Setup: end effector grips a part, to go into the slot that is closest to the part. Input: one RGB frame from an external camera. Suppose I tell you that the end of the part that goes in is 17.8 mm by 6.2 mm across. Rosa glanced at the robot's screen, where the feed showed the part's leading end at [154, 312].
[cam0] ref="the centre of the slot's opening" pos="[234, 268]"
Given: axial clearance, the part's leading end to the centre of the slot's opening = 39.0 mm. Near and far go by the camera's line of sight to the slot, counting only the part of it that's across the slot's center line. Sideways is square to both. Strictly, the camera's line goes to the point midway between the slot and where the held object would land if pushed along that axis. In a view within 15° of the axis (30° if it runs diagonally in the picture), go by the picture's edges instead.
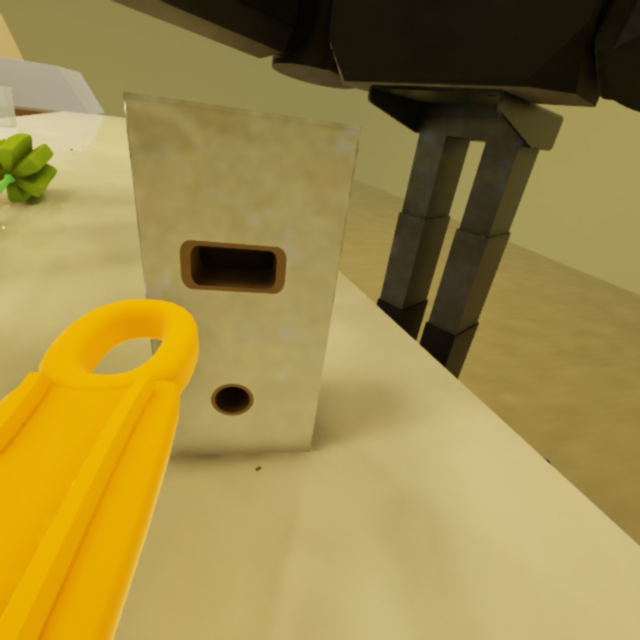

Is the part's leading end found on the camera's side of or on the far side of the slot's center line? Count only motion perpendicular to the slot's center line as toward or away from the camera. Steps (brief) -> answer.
Leading end at [154, 312], slot at [234, 268]
Gap along the axis ≈ 39.0 mm
Pushed straight in, it lands at [193, 242]
Its miss has a component of 9.4 px towards the camera
Scale that way ≈ 3.5 px/mm
Offset = 9.4 / 3.5 = 2.7 mm
Answer: camera's side
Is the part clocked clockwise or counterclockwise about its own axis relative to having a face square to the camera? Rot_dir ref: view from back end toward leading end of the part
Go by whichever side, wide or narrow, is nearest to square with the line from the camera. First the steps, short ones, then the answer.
Across its leading end, its midline runs from [123, 310] to [184, 313]
Square to the camera, that would run from [125, 297] to [181, 325]
So it's rolled about 30° counterclockwise
Answer: counterclockwise
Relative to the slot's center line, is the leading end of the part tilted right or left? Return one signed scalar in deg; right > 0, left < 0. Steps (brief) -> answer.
Leading end at [154, 312]
30 mm back along its center line: [62, 464]
If it were straight, that would be at [72, 457]
The difference has a component of 8.1 px left
At about 11.77 px/mm, that's 8.1 / 11.77 = 0.7 mm
Its back end leans asin(0.7 / 30) = 1° that way, so its leading end points right
Answer: 1
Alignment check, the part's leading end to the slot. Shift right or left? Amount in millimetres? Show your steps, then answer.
Leading end at [154, 312], slot at [234, 268]
Gap along the axis ≈ 39.0 mm
Pushed straight in, it lands at [193, 242]
Its miss has a component of 47.1 px left
Scale that way ≈ 3.93 px/mm
Offset = 47.1 / 3.93 = 12.0 mm
Answer: right, 12.0 mm
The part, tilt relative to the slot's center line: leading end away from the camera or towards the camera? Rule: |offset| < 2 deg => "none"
towards
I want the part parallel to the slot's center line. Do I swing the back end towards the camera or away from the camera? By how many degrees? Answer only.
towards, 2 deg
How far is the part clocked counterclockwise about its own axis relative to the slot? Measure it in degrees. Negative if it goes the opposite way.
0
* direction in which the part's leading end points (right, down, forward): [-0.10, -0.51, 0.85]
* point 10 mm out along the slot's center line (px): [231, 282]
